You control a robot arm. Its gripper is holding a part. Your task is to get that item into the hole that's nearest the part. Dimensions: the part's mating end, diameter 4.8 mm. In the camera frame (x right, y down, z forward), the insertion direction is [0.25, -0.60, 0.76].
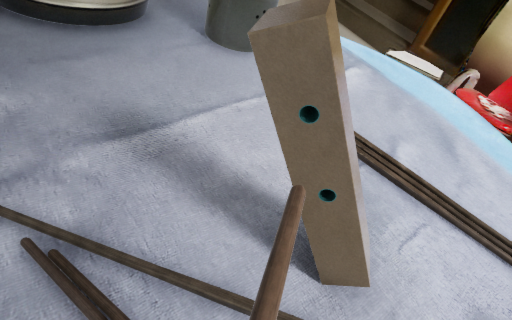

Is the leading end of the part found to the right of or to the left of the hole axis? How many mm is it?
Right, 2.4 mm
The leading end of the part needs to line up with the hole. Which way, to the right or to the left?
Left
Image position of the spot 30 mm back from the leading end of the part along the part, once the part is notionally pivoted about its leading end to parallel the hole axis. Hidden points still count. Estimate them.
(278, 281)
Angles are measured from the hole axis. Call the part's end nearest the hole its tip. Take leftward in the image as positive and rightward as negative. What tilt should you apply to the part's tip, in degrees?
1.9°
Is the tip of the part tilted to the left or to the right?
The tip is tilted to the right.
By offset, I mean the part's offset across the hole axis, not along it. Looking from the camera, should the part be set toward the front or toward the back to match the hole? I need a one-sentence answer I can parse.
It should be set toward the front.
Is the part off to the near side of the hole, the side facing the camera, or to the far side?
far
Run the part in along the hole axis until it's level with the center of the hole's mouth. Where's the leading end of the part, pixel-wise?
(314, 122)
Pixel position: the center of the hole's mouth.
(309, 114)
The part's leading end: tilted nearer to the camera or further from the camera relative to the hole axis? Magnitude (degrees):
Further, 3.2°
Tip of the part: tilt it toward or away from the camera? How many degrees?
Toward, 3.2°
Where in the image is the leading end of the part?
(299, 189)
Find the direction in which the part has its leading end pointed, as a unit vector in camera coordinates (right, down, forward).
[0.28, -0.55, 0.79]
